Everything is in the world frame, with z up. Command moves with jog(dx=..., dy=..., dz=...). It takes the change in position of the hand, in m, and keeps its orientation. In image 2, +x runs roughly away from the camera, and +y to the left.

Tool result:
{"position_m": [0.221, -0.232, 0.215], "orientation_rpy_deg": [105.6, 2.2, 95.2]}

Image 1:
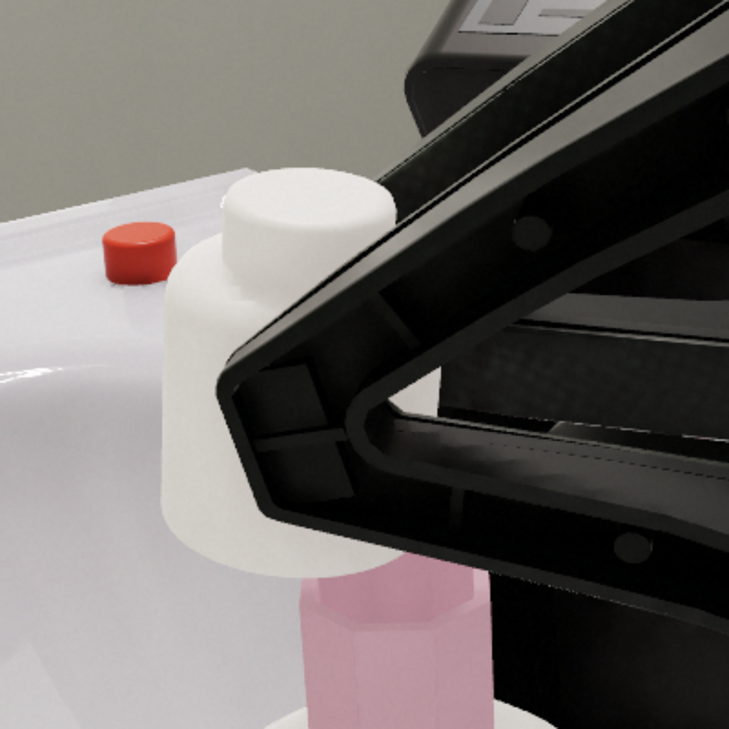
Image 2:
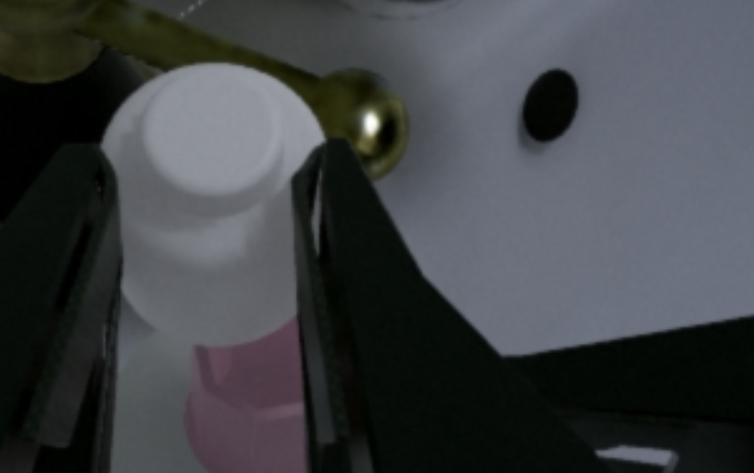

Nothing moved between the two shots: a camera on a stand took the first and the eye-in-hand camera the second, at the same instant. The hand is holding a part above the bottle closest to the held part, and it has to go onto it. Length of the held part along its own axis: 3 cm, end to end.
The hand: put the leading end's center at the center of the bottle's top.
jog(dx=-0.007, dy=-0.007, dz=-0.011)
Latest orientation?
[105.6, 2.2, 95.2]
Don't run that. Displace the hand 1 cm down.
jog(dx=0.000, dy=0.000, dz=-0.010)
